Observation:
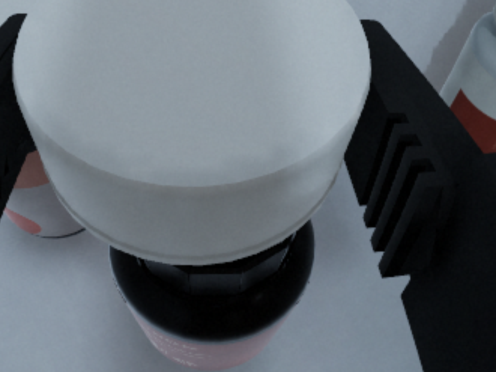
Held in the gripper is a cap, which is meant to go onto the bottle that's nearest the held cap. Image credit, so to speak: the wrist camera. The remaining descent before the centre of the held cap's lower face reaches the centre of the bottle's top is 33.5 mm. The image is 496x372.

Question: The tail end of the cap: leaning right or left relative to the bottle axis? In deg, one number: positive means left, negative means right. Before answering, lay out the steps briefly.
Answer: Bottom at [192, 118]
10 mm back along its center line: [191, 74]
If it were straight, that would be at [190, 75]
The difference has a component of 0.9 px right
At about 7.12 px/mm, that's 0.9 / 7.12 = 0.1 mm
Its tail end leans asin(0.1 / 10) = 1° that way, so its bottom points left
Answer: -1
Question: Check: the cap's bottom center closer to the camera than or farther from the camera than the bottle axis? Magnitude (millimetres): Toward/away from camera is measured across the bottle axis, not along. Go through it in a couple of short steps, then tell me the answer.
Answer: Bottom at [192, 118], bottle at [214, 187]
Gap along the axis ≈ 33.5 mm
Pushed straight on, it lands at [195, 212]
Its miss has a component of 25.1 px closer to the camera
Scale that way ≈ 4.0 px/mm
Offset = 25.1 / 4.0 = 6.3 mm
Answer: 6.3 mm closer
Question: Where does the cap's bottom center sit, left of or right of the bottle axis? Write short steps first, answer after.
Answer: Bottom at [192, 118], bottle at [214, 187]
Gap along the axis ≈ 33.5 mm
Pushed straight on, it lands at [195, 212]
Its miss has a component of 18.6 px left
Scale that way ≈ 4.57 px/mm
Offset = 18.6 / 4.57 = 4.1 mm
Answer: Left
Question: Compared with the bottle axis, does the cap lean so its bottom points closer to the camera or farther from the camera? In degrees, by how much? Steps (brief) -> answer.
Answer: If it were straight, the cap would be seen about 38° from end-on
It's seen about 38° from end-on
Its tail end leans 38 - 38 = 0°
Answer: 0 degrees
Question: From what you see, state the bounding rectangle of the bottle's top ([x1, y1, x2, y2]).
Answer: [121, 115, 305, 274]
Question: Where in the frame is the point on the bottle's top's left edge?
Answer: [121, 185]
